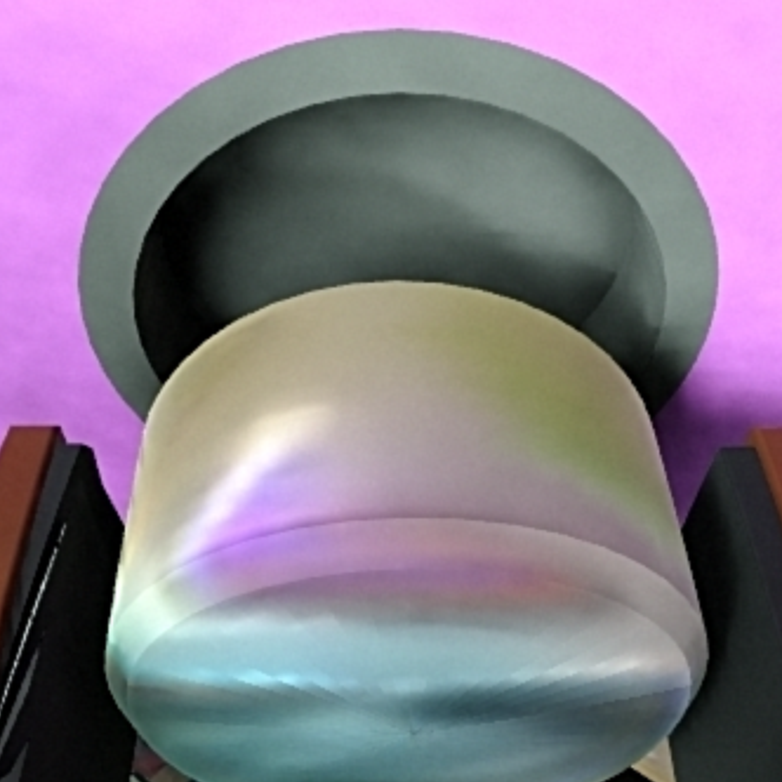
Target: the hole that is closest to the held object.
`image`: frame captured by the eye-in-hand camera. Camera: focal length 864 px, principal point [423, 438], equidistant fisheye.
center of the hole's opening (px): [402, 335]
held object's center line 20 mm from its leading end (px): [407, 701]
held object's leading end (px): [400, 501]
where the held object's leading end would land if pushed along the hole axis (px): [396, 396]
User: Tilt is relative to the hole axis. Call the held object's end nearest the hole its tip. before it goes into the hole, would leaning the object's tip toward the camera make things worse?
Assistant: no
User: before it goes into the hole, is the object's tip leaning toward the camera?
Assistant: no
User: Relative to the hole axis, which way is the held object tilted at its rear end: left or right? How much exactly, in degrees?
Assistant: left, 0.3°
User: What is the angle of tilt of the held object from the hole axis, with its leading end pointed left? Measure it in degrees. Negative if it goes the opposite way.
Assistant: -0.3
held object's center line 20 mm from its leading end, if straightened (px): [409, 713]
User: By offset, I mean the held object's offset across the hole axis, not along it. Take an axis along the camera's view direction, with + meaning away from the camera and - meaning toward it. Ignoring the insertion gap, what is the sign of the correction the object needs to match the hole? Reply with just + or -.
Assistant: -
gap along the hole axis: 12.3 mm
